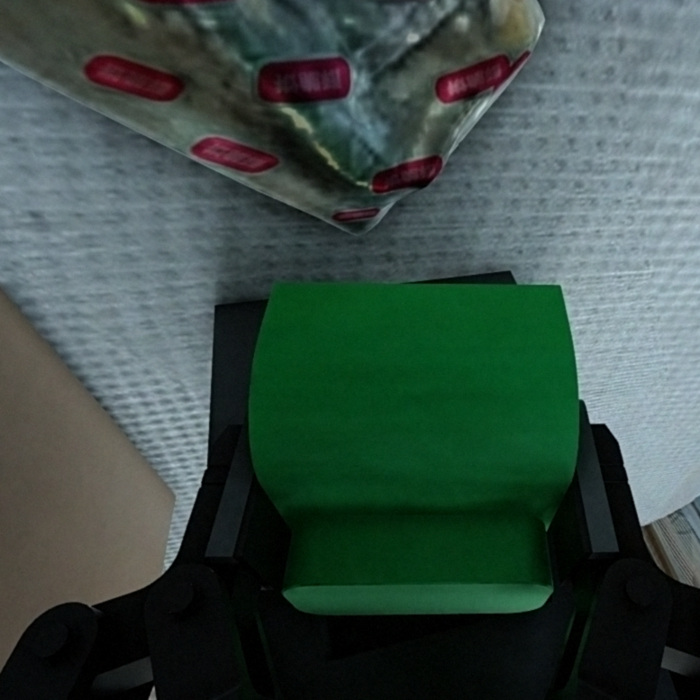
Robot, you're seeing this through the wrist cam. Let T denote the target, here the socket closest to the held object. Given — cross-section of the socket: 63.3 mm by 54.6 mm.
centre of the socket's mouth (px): [422, 531]
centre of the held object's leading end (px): [423, 514]
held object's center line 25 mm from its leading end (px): [420, 475]
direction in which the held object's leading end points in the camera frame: [-0.03, 0.59, 0.81]
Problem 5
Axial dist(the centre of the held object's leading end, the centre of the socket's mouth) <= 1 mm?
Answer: no
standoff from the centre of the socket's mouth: 5.1 mm
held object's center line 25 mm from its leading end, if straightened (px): [424, 473]
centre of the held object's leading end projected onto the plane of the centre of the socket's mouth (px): [423, 521]
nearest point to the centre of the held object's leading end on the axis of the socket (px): [422, 524]
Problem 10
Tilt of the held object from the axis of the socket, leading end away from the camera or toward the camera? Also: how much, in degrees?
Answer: 1° away
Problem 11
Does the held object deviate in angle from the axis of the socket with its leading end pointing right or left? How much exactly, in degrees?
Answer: 2° right
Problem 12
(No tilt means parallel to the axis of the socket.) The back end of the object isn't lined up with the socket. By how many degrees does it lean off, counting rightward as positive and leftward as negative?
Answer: -2°
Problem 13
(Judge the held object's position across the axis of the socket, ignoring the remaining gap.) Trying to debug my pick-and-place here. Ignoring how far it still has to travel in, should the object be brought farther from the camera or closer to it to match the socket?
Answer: Closer
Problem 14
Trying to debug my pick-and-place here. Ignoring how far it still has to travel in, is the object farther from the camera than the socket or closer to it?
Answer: Farther
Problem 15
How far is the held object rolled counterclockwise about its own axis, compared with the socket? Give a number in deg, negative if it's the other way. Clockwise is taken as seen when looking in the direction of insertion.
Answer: -13
